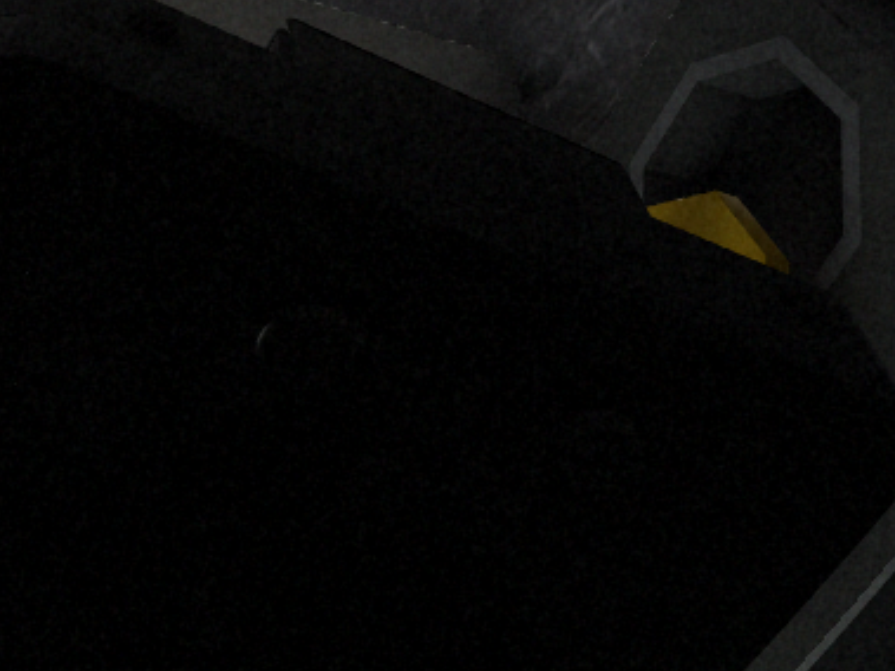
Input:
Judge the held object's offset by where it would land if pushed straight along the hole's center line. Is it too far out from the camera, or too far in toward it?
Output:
Too far in toward the camera, 1.6 mm.
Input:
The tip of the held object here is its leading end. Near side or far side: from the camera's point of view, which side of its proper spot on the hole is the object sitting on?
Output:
Near side
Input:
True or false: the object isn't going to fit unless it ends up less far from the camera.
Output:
False
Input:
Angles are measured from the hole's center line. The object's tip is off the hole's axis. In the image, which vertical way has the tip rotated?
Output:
Down
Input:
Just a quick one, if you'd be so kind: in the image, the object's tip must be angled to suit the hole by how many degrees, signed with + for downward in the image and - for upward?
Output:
-5.3°
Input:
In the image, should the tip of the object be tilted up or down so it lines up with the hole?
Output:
up
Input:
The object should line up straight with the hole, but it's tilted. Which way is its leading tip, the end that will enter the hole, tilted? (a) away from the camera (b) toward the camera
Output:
b
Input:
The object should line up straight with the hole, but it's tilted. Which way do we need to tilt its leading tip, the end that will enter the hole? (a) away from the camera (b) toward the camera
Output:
a
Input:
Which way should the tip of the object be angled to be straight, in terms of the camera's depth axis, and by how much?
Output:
Away from the camera, 4.3°
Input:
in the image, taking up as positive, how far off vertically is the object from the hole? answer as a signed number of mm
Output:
-20.4 mm
